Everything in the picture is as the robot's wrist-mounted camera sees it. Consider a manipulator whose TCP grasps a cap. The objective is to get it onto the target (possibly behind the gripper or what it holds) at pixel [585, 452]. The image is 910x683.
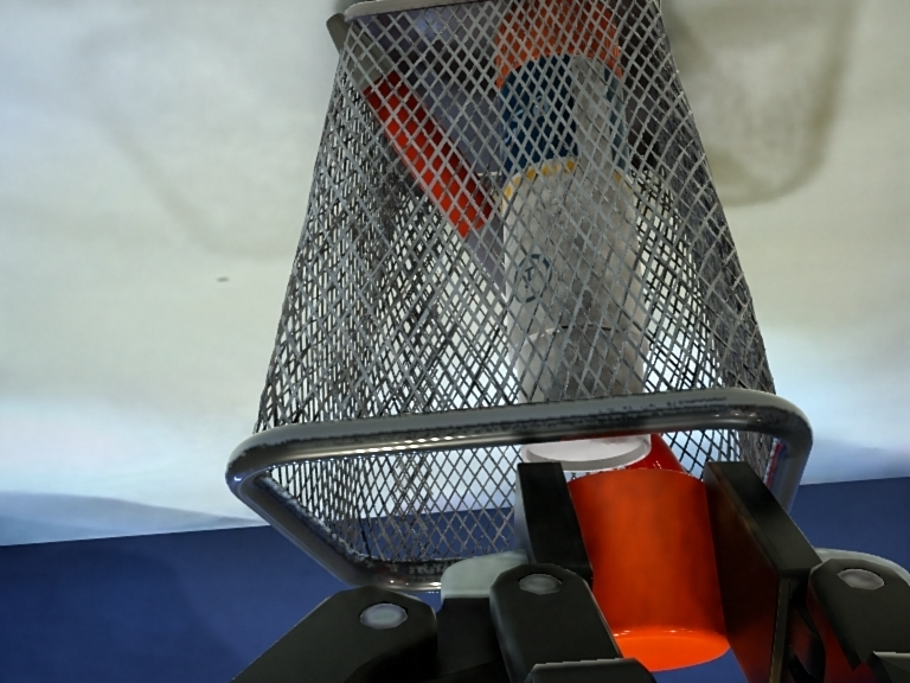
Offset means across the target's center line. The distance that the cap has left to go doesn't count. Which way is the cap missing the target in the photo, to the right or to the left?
It's missing it to the right.

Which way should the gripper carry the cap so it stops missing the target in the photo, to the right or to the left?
It should carry it to the left.

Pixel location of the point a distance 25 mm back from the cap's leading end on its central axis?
[642, 653]

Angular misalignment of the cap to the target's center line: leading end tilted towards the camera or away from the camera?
Away

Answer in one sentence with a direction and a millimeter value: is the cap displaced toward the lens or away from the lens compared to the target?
It is displaced 13.4 mm toward the lens.

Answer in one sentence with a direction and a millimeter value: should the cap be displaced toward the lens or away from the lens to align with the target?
It should be displaced 13.4 mm away from the lens.

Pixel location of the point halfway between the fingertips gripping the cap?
[628, 521]

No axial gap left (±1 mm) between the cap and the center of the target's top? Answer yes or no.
No

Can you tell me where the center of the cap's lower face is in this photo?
[625, 499]

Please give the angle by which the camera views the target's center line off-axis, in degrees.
71°

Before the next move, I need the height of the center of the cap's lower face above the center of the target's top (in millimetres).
13.2 mm

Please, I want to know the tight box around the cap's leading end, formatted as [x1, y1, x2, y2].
[542, 467, 709, 526]

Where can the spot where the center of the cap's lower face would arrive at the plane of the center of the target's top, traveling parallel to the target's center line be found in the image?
[618, 424]
